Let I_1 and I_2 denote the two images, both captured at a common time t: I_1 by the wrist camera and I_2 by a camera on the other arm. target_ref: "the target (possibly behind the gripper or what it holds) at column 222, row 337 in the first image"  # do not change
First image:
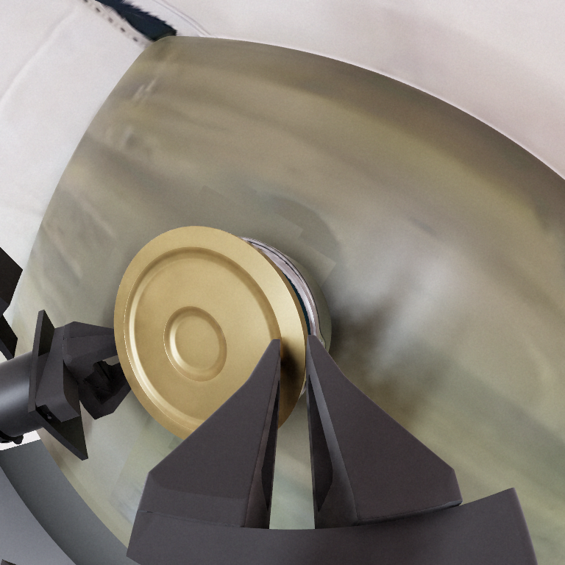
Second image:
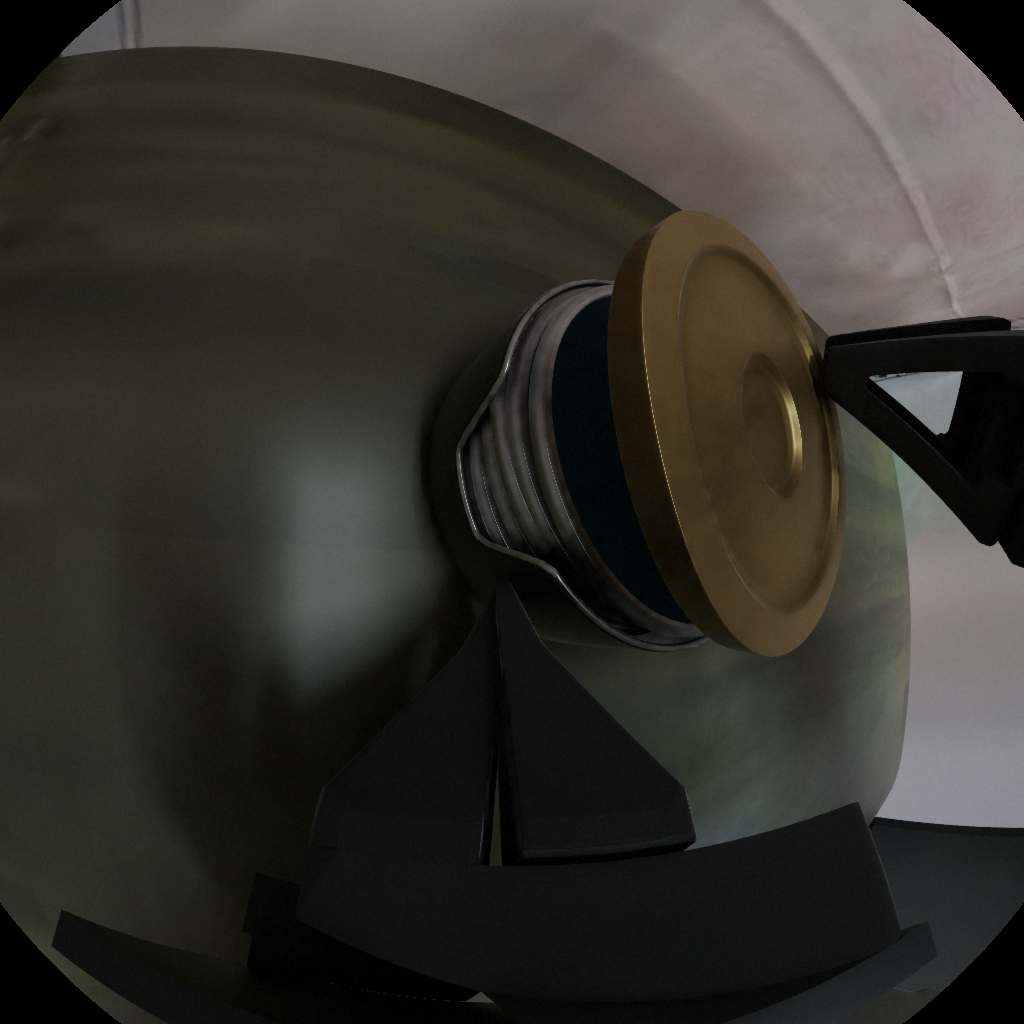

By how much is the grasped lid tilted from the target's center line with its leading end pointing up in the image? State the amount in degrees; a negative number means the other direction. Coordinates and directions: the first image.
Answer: +6
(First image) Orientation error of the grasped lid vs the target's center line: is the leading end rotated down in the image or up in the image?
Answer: up
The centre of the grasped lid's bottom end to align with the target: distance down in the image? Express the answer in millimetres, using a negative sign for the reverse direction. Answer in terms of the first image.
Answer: -0.2
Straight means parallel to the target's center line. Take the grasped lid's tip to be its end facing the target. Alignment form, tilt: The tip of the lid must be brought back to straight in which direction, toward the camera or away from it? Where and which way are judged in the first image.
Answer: The tip must be brought back 3° away from the camera.
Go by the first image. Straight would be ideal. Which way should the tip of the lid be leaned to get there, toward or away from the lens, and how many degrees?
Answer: Away from the lens, 3°
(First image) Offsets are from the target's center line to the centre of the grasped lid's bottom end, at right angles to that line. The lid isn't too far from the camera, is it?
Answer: Yes, it is.
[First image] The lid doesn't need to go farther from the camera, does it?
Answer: No, it doesn't.
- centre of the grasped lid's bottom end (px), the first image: (199, 342)
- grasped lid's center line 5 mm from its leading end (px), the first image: (193, 344)
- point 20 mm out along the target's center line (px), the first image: (203, 341)
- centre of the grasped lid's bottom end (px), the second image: (756, 428)
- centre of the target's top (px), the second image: (693, 446)
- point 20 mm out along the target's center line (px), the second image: (751, 426)
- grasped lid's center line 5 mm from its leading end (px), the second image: (773, 424)
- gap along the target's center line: 21.8 mm
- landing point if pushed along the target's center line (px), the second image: (692, 449)
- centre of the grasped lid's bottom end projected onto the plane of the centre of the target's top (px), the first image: (220, 338)
